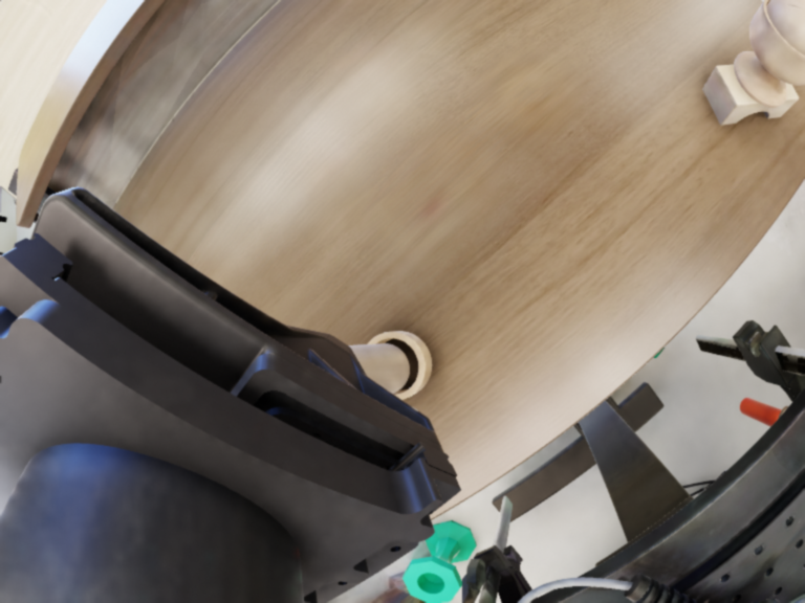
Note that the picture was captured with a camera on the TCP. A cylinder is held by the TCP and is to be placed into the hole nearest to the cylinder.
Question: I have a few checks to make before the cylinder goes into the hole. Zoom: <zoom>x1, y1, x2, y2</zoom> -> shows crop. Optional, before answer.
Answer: <zoom>330, 290, 460, 420</zoom>
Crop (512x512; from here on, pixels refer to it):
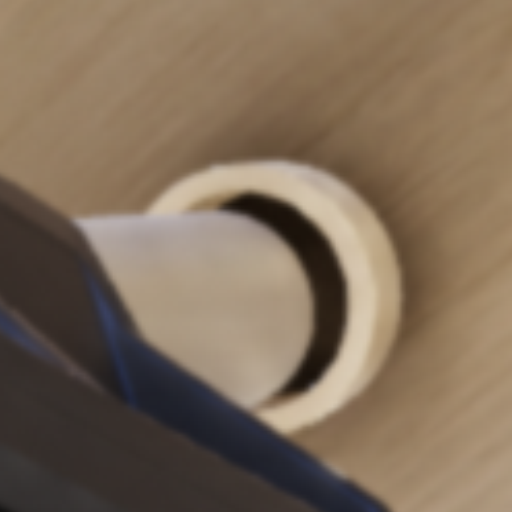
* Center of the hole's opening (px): [242, 302]
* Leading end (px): [220, 310]
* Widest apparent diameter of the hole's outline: 221 px
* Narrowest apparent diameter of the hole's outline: 202 px
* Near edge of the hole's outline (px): [344, 272]
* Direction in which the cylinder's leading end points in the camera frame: [0.33, 0.08, 0.94]
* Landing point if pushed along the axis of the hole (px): [221, 310]
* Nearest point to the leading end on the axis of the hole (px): [241, 302]
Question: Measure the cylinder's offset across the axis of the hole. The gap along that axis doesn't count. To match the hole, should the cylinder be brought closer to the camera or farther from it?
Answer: Closer
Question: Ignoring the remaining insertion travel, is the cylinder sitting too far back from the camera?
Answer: Yes.
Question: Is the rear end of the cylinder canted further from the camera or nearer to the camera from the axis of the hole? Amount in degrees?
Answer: 1° nearer
